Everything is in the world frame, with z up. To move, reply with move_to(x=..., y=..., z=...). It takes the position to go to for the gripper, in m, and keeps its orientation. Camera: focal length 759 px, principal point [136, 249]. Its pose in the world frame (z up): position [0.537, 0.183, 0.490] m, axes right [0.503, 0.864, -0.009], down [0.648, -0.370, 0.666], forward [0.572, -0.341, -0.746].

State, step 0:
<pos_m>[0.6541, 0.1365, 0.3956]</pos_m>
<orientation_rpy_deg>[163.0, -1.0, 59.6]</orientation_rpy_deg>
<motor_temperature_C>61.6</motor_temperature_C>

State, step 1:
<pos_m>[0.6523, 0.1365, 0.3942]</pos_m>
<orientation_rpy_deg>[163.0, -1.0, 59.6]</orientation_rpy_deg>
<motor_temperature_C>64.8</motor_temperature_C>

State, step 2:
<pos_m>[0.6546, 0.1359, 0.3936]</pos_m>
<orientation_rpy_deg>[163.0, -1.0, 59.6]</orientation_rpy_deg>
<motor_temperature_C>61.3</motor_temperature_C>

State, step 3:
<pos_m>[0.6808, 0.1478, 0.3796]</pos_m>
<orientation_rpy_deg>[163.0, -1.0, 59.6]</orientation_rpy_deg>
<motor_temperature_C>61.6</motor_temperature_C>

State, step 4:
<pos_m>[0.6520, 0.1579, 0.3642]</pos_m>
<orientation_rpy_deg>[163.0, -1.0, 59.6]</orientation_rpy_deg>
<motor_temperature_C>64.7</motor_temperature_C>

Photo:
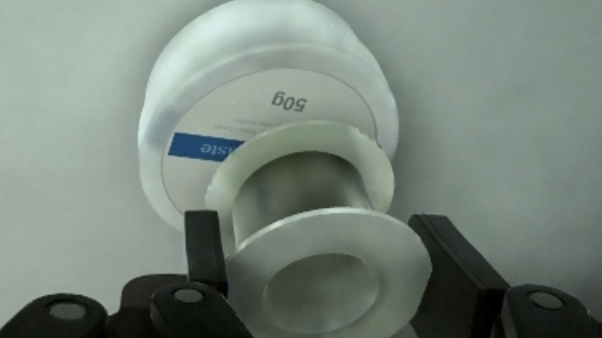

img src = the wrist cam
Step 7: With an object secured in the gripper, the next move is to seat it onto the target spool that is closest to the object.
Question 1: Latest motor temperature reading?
64.7 C
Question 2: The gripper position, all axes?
[0.6520, 0.1579, 0.3642]
